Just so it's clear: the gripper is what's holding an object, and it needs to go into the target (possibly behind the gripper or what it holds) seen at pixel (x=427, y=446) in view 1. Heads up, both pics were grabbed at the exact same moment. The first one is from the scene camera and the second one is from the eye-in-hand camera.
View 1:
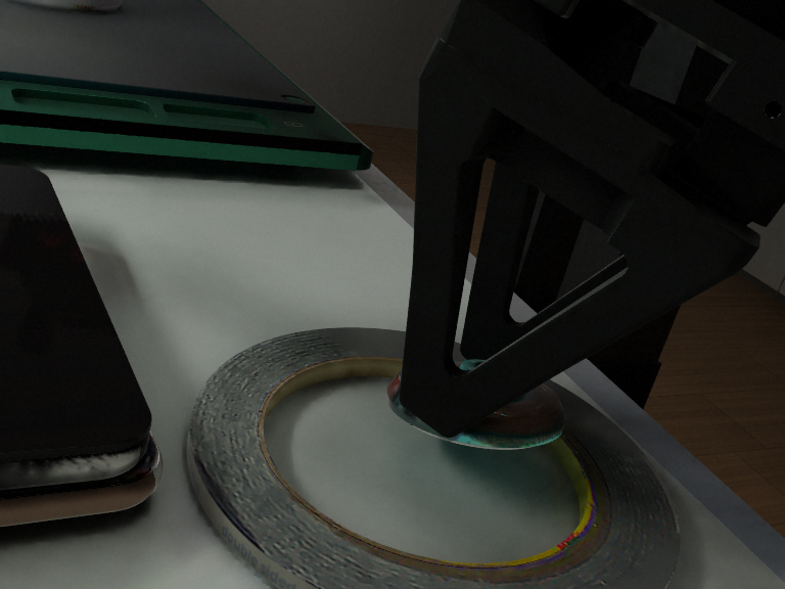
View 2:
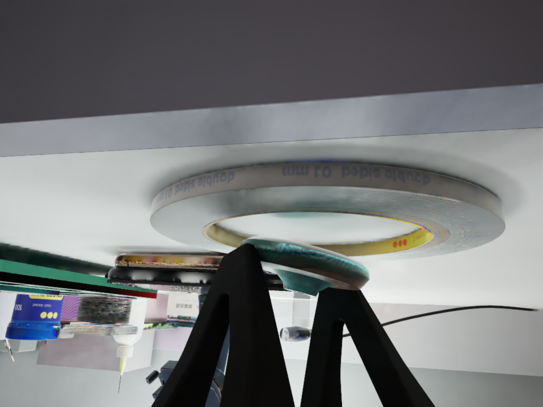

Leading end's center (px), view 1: (473, 418)
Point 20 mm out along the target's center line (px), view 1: (448, 375)
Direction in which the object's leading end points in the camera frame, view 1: [-0.14, 0.96, 0.24]
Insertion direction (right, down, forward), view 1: [-0.23, 0.88, 0.41]
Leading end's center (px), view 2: (306, 251)
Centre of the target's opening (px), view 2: (313, 240)
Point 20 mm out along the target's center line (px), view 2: (313, 295)
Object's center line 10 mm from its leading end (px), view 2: (299, 280)
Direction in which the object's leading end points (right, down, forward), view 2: [0.25, -0.94, 0.23]
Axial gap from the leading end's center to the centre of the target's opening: 6.3 mm
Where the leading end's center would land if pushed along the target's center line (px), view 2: (306, 233)
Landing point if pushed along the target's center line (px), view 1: (466, 439)
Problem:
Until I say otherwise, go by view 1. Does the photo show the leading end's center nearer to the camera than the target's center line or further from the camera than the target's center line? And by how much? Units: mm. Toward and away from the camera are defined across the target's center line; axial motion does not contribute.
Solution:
Further, 8.3 mm
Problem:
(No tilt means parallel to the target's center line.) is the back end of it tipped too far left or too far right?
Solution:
left
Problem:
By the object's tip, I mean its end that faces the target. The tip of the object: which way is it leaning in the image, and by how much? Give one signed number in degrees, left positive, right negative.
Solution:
-7°
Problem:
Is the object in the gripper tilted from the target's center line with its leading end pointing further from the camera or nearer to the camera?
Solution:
Nearer
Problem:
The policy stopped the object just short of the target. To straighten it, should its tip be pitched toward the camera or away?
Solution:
Its tip should be pitched away from the camera.
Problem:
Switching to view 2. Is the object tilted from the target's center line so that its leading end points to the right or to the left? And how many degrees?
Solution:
Right, 12 degrees
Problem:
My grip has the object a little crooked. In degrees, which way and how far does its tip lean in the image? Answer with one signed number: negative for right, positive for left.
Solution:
-12°
